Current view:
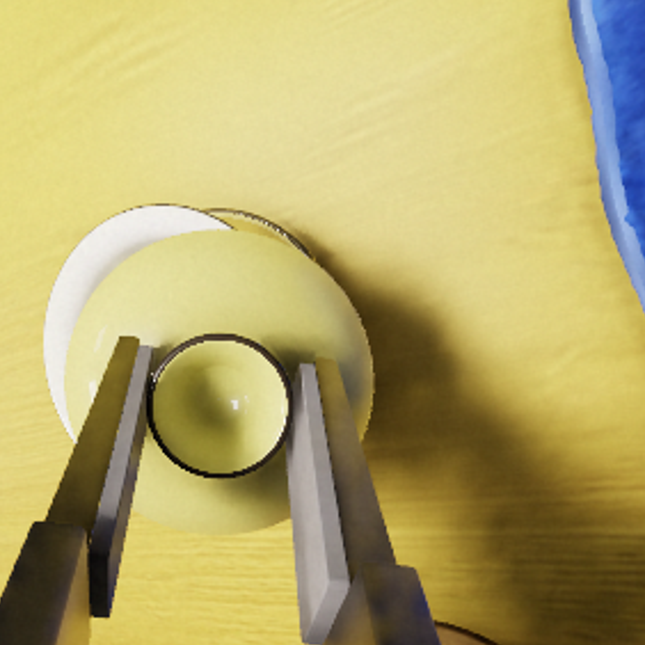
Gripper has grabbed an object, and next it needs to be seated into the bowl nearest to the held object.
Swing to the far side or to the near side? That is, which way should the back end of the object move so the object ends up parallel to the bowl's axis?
far side
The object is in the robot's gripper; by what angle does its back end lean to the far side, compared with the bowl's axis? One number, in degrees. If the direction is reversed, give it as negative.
-27
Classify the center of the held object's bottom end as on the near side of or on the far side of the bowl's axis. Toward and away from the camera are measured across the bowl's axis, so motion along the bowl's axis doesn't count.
near side
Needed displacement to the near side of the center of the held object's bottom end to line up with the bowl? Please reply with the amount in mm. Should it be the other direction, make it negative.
-27.6
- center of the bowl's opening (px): (155, 358)
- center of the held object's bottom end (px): (216, 384)
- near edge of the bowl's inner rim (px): (287, 317)
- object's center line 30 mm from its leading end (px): (219, 405)
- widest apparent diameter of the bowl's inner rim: 288 px
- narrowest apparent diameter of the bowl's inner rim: 241 px
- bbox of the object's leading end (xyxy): [66, 230, 370, 532]
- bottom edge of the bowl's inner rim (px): (196, 498)
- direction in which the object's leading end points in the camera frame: [0.05, -0.07, 1.00]
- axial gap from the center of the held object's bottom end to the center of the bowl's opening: 18.8 mm
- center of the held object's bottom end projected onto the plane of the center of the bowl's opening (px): (247, 372)
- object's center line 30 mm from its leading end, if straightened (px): (150, 409)
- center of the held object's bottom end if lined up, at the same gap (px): (118, 367)
